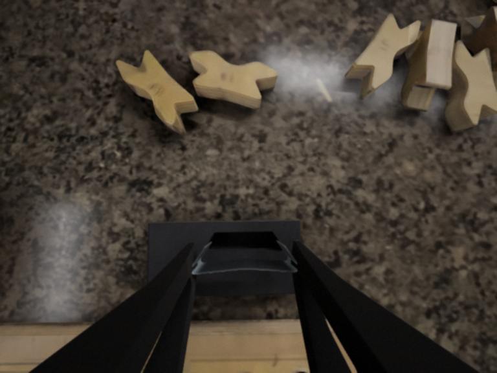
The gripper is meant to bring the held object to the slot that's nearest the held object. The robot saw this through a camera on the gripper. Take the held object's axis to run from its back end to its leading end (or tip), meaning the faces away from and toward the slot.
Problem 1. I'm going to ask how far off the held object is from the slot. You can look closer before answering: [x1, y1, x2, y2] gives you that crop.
[160, 160, 330, 330]
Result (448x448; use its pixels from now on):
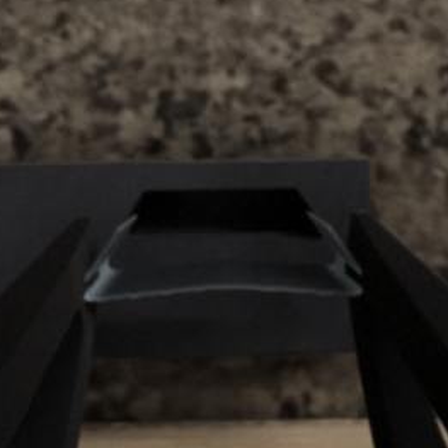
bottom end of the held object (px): (222, 241)
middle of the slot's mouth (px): (220, 215)
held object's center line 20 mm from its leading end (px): (223, 259)
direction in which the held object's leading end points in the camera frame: [-0.03, 0.12, 0.99]
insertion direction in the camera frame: [-0.03, 0.10, 0.99]

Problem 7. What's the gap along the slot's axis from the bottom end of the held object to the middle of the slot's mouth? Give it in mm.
Can't tell exactly when looking along the axis: roughly 11 to 27 mm. A look from the side would settle it.
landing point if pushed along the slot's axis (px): (221, 227)
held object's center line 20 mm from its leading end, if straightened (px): (223, 262)
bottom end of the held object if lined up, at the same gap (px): (221, 229)

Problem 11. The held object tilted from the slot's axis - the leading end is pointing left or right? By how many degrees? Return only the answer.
0 degrees

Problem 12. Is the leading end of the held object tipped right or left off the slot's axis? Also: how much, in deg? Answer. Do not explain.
0 degrees

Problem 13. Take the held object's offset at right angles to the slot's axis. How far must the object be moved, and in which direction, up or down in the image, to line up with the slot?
2.5 mm up

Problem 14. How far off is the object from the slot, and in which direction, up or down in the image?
2.5 mm down

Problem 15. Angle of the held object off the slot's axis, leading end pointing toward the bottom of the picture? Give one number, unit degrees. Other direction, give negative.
+1
